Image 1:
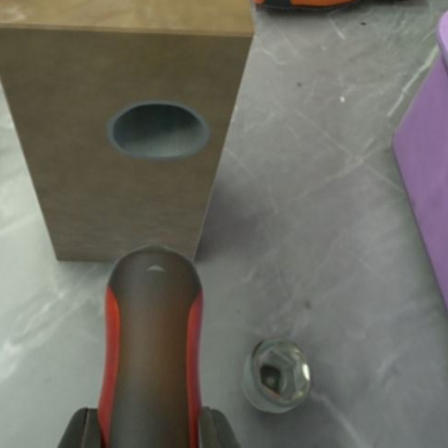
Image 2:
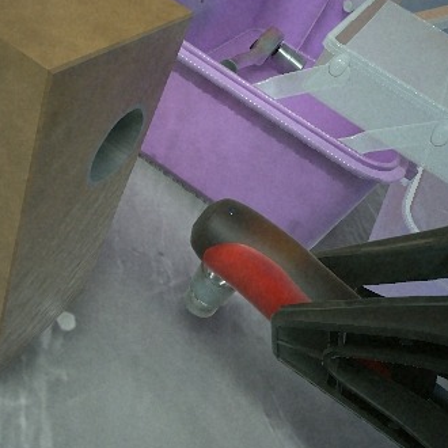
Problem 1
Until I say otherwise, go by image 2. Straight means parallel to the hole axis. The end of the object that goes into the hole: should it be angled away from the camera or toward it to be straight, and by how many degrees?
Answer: Away from the camera, 3°
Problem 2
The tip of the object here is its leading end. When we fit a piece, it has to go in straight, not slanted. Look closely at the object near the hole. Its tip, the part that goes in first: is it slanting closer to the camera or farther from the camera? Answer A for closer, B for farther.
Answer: A
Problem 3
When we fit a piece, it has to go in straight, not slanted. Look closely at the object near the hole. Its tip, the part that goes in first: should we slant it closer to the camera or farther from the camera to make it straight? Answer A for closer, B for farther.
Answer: B
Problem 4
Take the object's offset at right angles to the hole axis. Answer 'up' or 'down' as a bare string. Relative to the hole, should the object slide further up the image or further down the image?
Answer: up
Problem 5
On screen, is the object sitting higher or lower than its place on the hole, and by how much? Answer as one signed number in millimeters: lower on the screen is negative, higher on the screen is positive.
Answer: -1.9 mm
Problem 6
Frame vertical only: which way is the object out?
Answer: Toward the bottom
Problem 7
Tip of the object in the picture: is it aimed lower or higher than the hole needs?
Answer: higher
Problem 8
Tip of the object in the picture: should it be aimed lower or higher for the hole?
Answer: lower
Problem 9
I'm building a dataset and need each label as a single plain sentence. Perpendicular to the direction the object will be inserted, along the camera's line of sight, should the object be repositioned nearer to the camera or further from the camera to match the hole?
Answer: It should be repositioned nearer to the camera.
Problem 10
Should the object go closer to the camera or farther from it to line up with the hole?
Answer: Closer
